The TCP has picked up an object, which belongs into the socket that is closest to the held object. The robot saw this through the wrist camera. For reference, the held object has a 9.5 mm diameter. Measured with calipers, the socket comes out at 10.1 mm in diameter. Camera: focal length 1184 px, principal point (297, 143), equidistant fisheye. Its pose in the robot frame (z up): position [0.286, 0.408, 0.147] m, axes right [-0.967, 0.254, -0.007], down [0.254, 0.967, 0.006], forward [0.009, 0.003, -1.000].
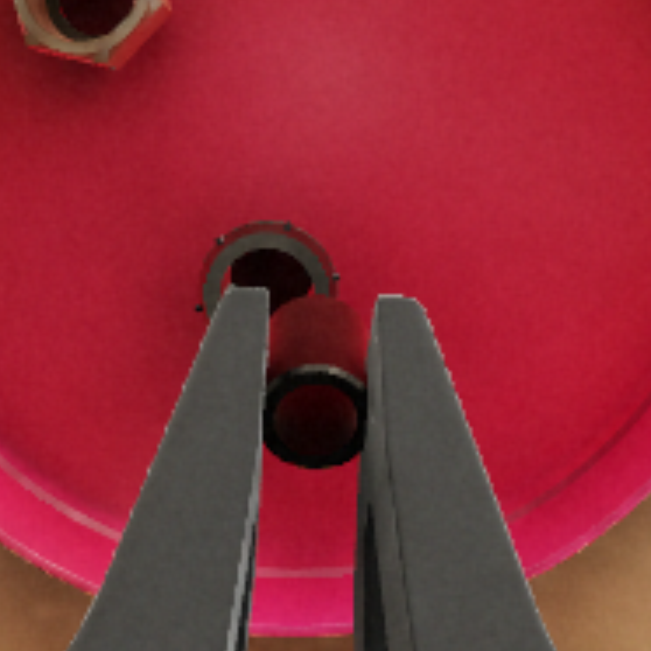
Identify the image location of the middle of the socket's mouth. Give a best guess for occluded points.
(266, 295)

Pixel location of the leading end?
(315, 341)

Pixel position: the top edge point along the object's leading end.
(315, 292)

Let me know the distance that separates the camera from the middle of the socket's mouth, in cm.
12.8 cm

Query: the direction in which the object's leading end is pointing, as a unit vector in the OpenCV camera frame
[0.01, -0.26, 0.97]

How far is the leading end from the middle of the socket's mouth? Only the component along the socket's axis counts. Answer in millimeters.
Can't tell exactly when looking along the axis: roughly 11 to 25 mm. A side view would help.

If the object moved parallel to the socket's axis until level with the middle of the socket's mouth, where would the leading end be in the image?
(314, 308)

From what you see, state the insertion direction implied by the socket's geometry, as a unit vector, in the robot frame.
[0.00, 0.00, -1.00]

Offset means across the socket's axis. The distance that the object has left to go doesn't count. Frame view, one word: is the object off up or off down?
down

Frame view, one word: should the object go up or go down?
up

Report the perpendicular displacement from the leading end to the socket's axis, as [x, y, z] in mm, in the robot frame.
[4.6, -2.7, 0.0]

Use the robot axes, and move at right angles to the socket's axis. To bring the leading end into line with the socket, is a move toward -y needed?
Yes

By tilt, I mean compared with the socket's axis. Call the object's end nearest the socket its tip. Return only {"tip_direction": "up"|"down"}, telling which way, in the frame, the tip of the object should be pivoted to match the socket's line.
{"tip_direction": "down"}

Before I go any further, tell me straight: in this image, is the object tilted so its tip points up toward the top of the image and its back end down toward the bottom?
Yes

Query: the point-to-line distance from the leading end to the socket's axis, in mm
5.3
